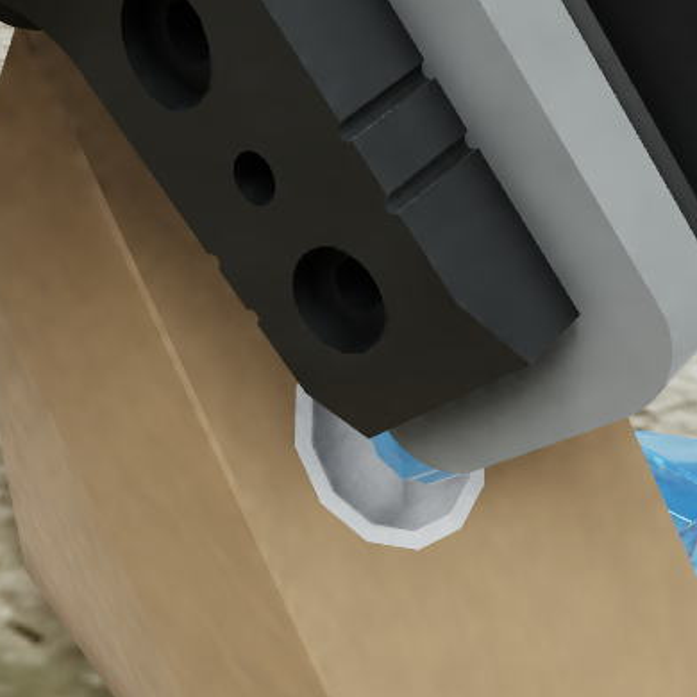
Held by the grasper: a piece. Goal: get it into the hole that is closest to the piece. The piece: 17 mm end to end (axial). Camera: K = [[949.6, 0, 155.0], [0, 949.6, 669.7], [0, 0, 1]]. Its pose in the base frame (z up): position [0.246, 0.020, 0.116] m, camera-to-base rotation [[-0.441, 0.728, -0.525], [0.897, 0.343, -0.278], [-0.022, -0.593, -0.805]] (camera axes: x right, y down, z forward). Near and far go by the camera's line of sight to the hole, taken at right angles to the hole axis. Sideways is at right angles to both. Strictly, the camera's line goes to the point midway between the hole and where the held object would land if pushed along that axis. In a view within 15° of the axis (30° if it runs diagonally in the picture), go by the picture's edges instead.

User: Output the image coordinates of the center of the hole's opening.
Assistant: [393, 436]
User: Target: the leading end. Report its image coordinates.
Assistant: [415, 420]
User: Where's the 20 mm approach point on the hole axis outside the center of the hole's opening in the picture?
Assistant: [564, 339]
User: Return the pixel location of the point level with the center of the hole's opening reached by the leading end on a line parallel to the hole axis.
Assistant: [392, 434]
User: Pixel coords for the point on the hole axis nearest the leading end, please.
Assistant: [416, 423]
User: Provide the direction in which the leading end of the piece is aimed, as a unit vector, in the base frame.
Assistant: [-0.27, -0.60, -0.75]
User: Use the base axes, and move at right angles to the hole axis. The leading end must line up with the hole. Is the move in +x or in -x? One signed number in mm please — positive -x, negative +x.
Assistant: 0
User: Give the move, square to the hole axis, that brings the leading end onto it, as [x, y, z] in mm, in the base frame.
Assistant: [0.1, 0.2, -0.2]
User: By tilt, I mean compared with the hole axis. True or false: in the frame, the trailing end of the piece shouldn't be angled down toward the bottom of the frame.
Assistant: True
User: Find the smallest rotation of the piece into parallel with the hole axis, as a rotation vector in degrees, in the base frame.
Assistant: [4, -2, 0]
